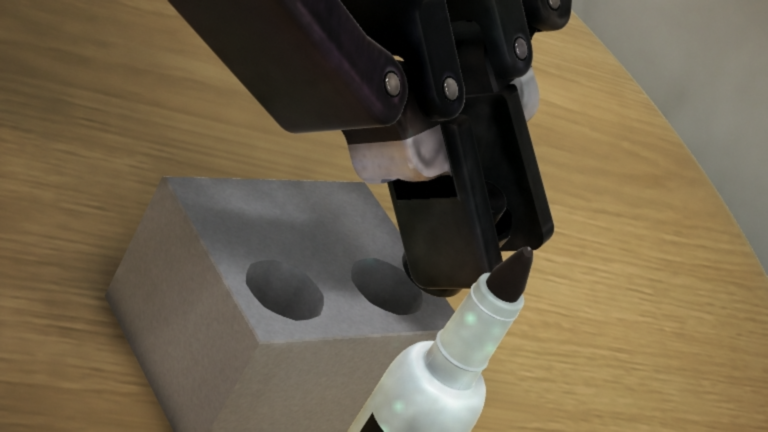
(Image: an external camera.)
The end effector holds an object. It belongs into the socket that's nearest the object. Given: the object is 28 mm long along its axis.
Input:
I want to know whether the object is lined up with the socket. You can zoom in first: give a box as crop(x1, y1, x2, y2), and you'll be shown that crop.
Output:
crop(230, 110, 520, 400)
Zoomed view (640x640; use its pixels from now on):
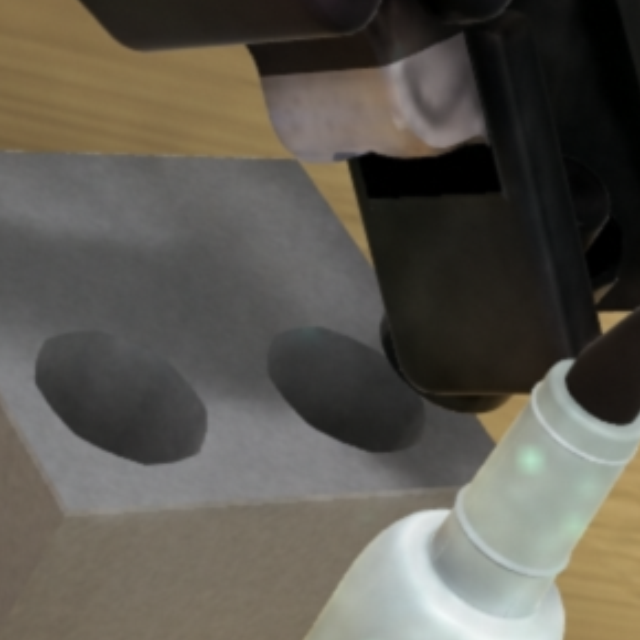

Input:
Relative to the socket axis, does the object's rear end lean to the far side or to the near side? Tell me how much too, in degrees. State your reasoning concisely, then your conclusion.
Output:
If it were straight, the object would be seen about 58° from end-on
It's seen about 48° from end-on
Its rear end leans 58 - 48 = 10° to the near side, so its bottom points to the far side
Final answer: near side, 10 degrees

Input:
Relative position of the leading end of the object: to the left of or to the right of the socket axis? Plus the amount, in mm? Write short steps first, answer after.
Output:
Bottom at (447, 353), socket at (346, 388)
Gap along the axis ≈ 9.5 mm
Pushed straight in, it lands at (407, 416)
Its miss has a component of 65.7 px right
Scale that way ≈ 9.34 px/mm
Offset = 65.7 / 9.34 = 7.0 mm
Final answer: right, 7.0 mm

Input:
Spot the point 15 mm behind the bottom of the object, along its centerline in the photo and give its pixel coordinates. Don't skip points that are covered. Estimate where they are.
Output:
(511, 266)

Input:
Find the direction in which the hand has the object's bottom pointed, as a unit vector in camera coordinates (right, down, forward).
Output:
[-0.42, 0.62, 0.66]

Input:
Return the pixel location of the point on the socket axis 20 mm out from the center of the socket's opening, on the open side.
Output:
(432, 252)

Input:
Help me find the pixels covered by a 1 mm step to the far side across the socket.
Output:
5.1

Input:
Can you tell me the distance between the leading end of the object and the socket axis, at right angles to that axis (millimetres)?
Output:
7.2 mm
